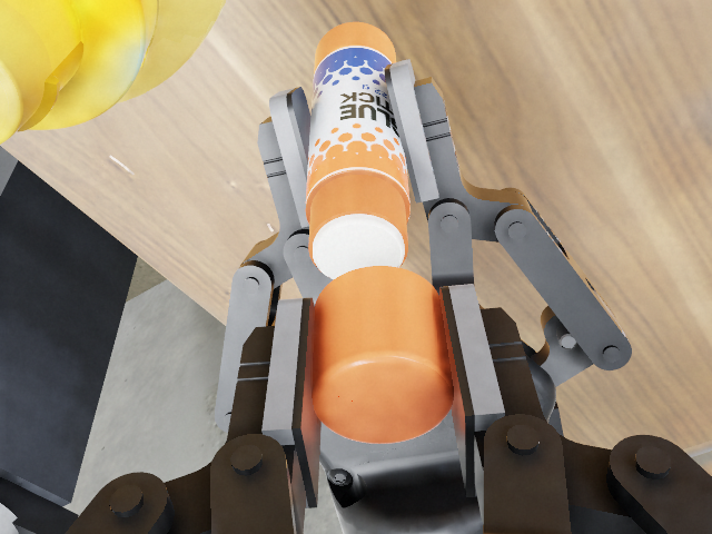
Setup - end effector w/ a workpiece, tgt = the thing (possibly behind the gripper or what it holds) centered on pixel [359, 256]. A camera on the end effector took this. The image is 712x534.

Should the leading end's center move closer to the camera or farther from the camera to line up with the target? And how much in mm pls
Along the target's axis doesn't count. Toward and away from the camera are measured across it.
Farther, 8 mm
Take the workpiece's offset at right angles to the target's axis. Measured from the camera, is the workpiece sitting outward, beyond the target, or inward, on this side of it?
Inward
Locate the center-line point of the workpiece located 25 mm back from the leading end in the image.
(383, 406)
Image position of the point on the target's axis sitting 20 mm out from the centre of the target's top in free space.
(361, 316)
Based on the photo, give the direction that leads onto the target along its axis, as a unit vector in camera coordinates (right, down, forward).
[-0.02, -0.70, 0.71]
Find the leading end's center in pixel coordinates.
(378, 313)
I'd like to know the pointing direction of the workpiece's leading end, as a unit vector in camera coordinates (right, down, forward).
[-0.02, -0.66, 0.75]
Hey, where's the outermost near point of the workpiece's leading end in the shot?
(376, 265)
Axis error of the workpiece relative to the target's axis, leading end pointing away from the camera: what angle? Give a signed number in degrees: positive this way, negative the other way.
3
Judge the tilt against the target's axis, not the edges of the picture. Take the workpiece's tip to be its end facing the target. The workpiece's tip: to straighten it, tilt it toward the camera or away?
Toward, by 3°.
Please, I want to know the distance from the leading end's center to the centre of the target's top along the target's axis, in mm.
26 mm
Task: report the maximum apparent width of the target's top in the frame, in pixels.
92 px
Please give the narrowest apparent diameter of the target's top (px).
66 px
